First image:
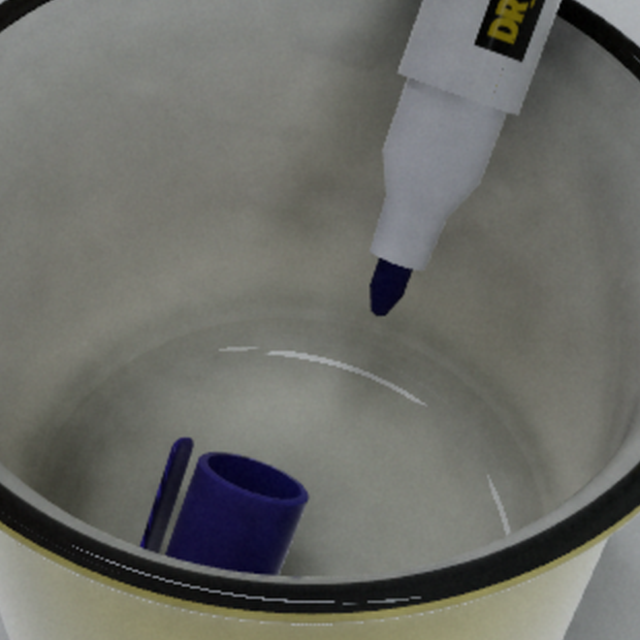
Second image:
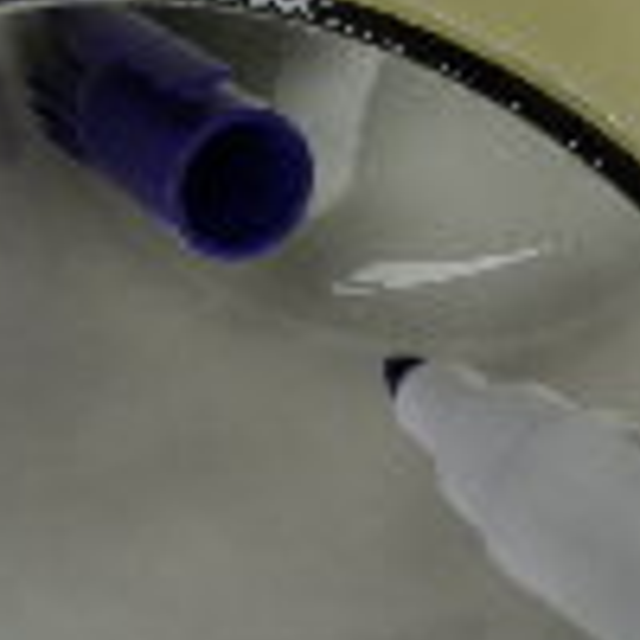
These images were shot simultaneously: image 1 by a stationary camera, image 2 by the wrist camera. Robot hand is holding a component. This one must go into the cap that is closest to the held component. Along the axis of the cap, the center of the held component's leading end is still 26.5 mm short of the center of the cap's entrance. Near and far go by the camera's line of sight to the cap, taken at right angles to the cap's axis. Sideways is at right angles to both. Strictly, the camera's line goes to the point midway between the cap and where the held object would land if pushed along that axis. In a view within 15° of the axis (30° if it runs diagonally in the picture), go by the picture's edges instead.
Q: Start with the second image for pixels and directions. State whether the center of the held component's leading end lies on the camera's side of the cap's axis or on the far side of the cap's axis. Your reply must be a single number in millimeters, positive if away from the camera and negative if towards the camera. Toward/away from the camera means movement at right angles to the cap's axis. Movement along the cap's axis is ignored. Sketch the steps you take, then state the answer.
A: The second image: leading end at [390, 363], cap at [243, 185]
The first image: leading end at [376, 316], cap at [254, 476]
Let g be the gap along the axis, d the offset away from the second image's camera, and s the offset downward in the second image
s ≈ 5.7 mm
In the second image it looks 19.5 mm out along the axis: 0.54 g + 0.84 d - 0.02 s = 19.5
In the first image it looks 24.0 mm out along the axis: 0.95 g + 0.07 d - 0.3 s = 24.0
Solving: g = 26.6 mm, d = 6.2 mm
Final answer: 6.2
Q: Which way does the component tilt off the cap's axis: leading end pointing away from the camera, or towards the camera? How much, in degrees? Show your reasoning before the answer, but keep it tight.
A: Leading end at [390, 363]
30 mm back along its center line: [575, 503]
If it were straight, that would be at [585, 499]
The difference has a component of 6.6 px towards the camera
At about 9.23 px/mm, that's 6.6 / 9.23 = 0.7 mm
Its tail end leans asin(0.7 / 30) = 1° that way, so its leading end points away from the camera
Final answer: away, 1 degree
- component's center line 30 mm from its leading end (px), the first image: [462, 81]
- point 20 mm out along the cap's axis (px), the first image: [305, 337]
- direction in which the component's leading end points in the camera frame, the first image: [-0.32, 0.91, 0.28]
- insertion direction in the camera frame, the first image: [-0.34, 0.91, 0.25]
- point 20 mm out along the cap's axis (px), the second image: [344, 253]
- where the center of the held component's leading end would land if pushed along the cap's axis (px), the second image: [253, 264]
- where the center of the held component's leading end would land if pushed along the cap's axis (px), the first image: [304, 505]
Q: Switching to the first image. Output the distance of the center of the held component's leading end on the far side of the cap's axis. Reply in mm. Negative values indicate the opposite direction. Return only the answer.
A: -4.0
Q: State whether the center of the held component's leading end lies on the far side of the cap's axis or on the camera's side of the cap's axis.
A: camera's side
